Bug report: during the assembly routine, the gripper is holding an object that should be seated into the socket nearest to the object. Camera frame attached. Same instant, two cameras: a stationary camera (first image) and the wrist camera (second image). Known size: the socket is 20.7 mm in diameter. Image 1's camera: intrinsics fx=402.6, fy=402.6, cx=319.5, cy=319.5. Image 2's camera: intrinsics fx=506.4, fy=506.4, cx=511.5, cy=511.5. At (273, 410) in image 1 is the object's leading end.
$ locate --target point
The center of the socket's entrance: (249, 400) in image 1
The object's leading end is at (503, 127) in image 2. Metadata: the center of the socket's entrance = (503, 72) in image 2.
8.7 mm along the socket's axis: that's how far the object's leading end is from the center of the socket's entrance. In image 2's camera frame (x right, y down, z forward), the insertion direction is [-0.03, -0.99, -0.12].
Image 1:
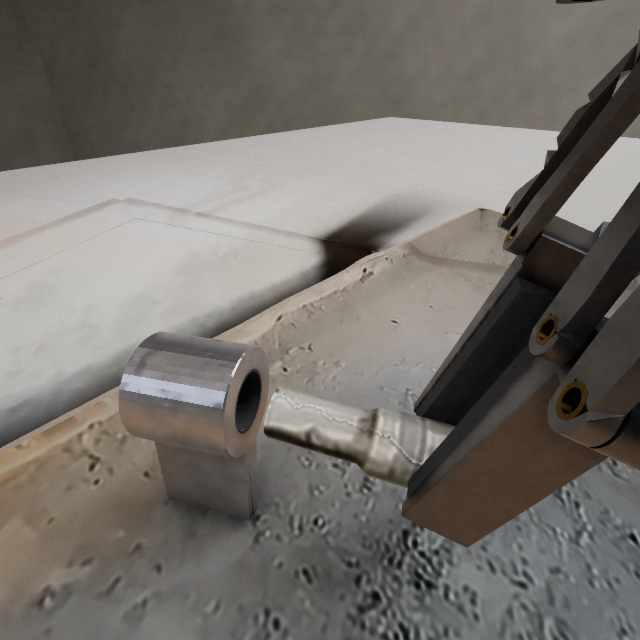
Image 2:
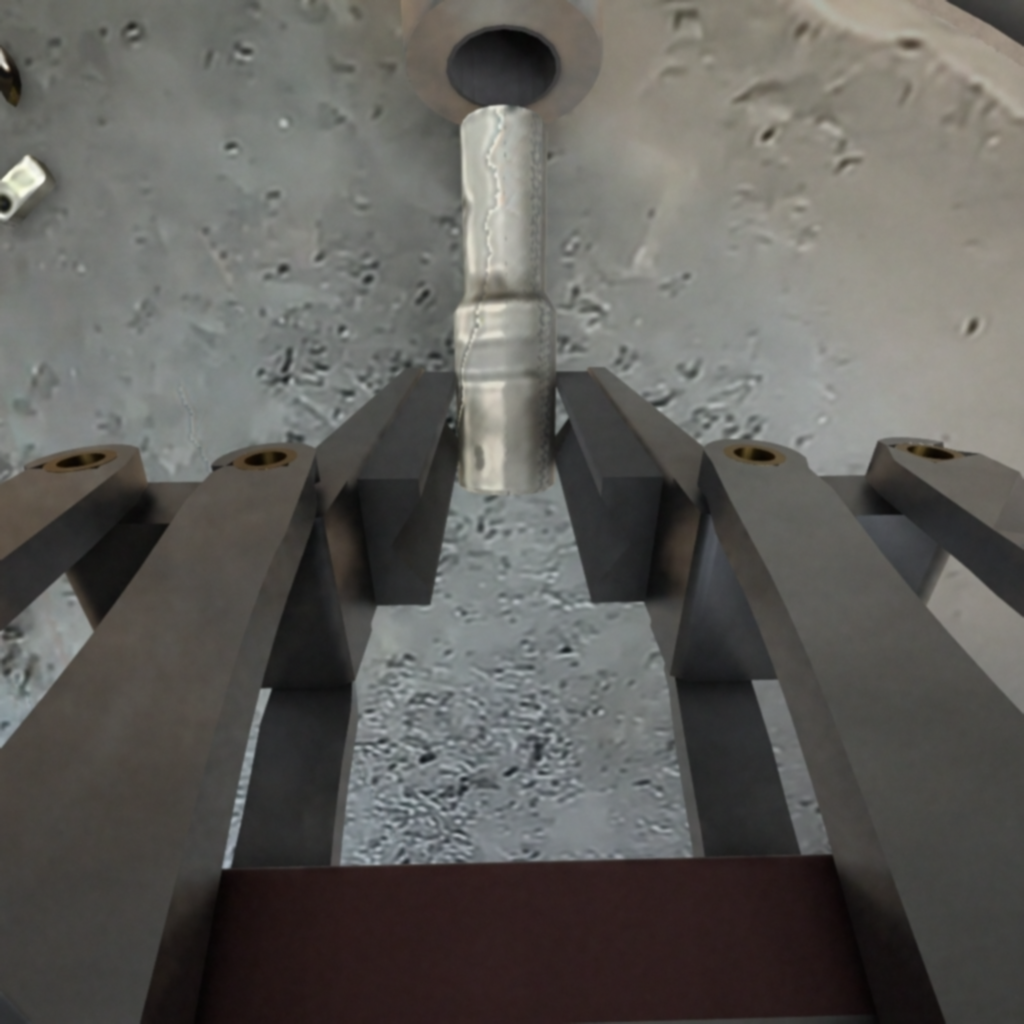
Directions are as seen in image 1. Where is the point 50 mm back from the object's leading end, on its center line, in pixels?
(416, 452)
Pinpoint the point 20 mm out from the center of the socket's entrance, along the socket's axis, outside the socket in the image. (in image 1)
(304, 410)
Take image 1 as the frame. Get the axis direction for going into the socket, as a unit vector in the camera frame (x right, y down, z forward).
[-0.97, -0.12, 0.22]
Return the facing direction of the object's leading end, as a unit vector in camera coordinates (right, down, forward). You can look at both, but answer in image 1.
[-0.96, -0.23, 0.17]
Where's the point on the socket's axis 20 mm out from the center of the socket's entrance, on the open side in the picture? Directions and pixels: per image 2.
(506, 179)
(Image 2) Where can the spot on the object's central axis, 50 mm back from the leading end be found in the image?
(506, 378)
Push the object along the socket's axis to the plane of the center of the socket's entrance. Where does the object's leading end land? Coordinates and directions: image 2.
(502, 80)
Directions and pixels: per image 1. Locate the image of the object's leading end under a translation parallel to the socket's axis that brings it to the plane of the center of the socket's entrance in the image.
(249, 406)
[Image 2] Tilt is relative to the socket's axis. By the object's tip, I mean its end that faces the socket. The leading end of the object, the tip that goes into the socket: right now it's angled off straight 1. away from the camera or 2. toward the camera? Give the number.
2
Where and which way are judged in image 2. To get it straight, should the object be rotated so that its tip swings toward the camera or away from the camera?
Away from the camera
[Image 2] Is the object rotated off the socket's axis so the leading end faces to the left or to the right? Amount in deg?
right, 1°
